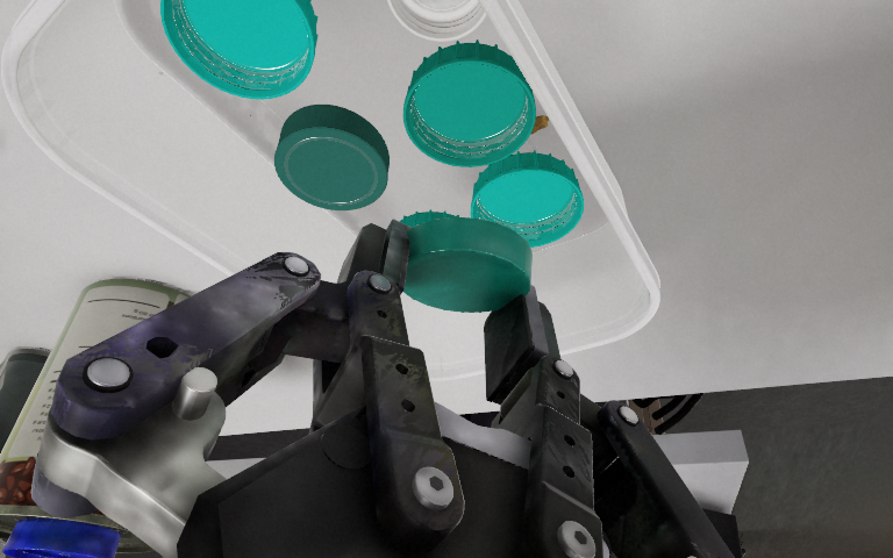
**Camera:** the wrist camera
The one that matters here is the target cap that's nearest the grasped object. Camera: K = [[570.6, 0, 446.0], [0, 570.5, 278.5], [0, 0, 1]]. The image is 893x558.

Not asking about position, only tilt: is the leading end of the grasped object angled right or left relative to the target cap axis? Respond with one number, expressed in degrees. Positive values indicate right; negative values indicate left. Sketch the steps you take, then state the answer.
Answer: Leading end at (464, 254)
10 mm back along its center line: (462, 283)
If it were straight, that would be at (463, 281)
The difference has a component of 1.7 px left
At about 3.36 px/mm, that's 1.7 / 3.36 = 0.5 mm
Its back end leans asin(0.5 / 10) = 3° that way, so its leading end points right
Answer: 3
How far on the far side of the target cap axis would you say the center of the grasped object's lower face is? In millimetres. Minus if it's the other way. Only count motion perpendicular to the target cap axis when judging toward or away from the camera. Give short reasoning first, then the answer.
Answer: Leading end at (464, 254), target cap at (469, 119)
Gap along the axis ≈ 34.5 mm
Pushed straight on, it lands at (466, 175)
Its miss has a component of 55.6 px to the far side
Scale that way ≈ 2.36 px/mm
Offset = 55.6 / 2.36 = 23.6 mm
Answer: 23.6
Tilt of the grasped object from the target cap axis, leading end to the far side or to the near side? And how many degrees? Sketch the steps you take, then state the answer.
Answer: If it were straight, the grasped object would be seen about 52° from end-on
It's seen about 60° from end-on
Its back end leans 60 - 52 = 8° to the far side, so its leading end points to the near side
Answer: Near side, 8°
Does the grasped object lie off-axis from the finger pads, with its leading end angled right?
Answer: No
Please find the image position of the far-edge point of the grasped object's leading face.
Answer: (464, 285)
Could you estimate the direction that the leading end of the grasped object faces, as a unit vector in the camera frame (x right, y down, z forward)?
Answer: [0.09, -0.88, 0.46]
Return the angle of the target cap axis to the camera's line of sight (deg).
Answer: 39°
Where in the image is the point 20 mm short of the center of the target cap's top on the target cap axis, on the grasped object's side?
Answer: (468, 164)
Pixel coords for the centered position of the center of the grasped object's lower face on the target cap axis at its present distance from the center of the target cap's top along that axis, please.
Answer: (467, 201)
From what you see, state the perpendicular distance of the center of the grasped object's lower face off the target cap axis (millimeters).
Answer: 23.5 mm
